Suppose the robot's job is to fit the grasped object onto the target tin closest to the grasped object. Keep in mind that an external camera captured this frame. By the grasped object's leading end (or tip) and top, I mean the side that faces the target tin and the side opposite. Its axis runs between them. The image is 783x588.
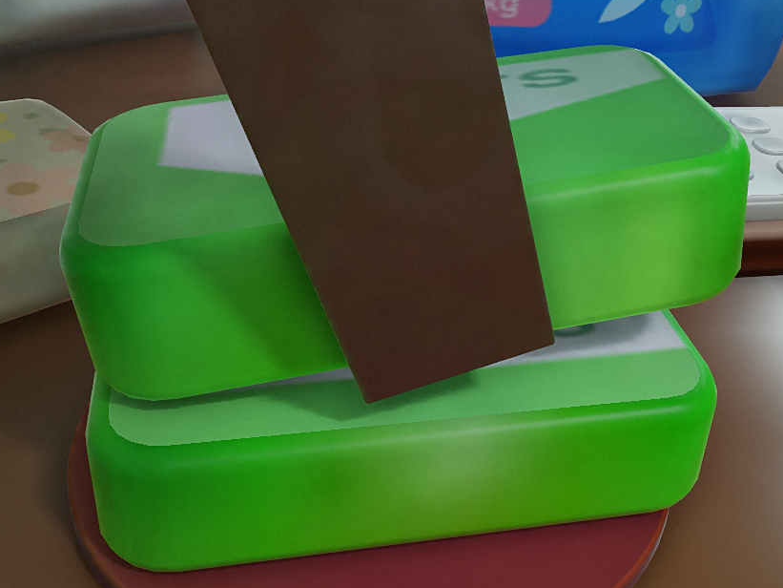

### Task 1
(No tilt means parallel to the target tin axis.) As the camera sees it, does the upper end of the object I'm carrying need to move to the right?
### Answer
Yes
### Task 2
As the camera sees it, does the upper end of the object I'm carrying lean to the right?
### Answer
No
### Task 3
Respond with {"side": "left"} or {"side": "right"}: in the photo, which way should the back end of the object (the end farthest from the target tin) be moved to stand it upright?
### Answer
{"side": "right"}
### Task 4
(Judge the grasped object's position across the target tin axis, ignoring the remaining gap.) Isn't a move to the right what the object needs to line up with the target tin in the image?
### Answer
No
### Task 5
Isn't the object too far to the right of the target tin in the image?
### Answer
Yes
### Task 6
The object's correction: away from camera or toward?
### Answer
Toward the camera.
